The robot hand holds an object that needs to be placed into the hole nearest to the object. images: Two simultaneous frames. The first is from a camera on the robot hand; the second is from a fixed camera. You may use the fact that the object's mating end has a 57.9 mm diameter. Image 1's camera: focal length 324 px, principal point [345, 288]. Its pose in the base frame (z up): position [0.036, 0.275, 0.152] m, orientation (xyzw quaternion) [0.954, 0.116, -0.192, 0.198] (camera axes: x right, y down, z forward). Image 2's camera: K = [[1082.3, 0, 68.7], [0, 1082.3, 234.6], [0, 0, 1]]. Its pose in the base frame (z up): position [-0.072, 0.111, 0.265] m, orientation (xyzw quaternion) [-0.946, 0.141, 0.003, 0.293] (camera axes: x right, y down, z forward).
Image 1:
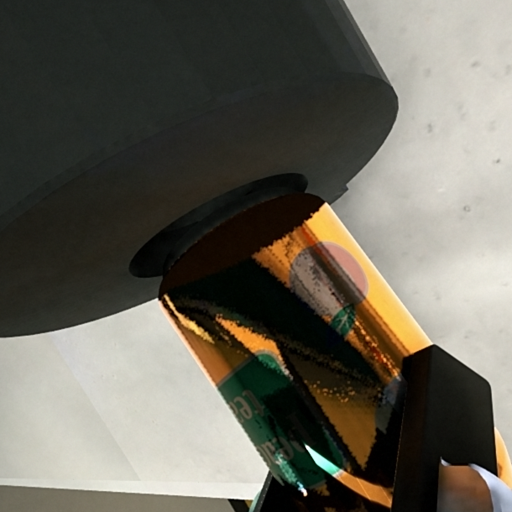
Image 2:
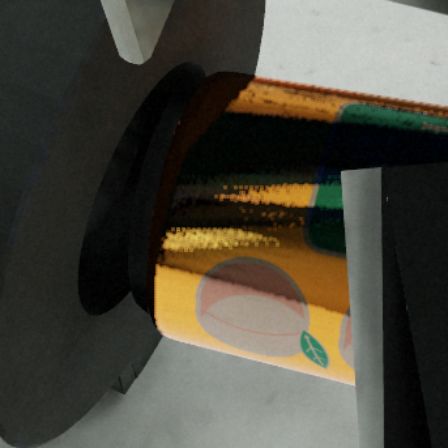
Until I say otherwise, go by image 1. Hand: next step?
Swing the object's rear end 2.8° left and 9.9° away from the camera, pivoting on its leading end. Shift the object 1.1 mm left. Then slide it straight in.
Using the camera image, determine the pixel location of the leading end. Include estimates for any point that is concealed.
[238, 239]
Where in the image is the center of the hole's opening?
[227, 228]
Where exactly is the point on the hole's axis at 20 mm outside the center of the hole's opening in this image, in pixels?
[262, 283]
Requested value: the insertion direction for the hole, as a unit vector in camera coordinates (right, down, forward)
[-0.52, -0.85, -0.08]
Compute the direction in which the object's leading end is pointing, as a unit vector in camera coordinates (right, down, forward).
[-0.59, -0.80, 0.08]
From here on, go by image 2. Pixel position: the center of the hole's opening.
[146, 191]
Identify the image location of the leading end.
[166, 198]
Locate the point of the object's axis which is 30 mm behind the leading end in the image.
[304, 227]
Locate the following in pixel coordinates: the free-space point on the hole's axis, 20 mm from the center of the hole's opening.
[231, 226]
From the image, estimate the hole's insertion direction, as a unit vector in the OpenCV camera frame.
[-0.86, -0.38, 0.35]
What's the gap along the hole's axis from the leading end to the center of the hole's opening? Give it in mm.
4.5 mm
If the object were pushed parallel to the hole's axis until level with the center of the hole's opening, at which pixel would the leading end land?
[148, 191]
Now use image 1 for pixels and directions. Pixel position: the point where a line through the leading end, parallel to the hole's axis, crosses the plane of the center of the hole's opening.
[230, 227]
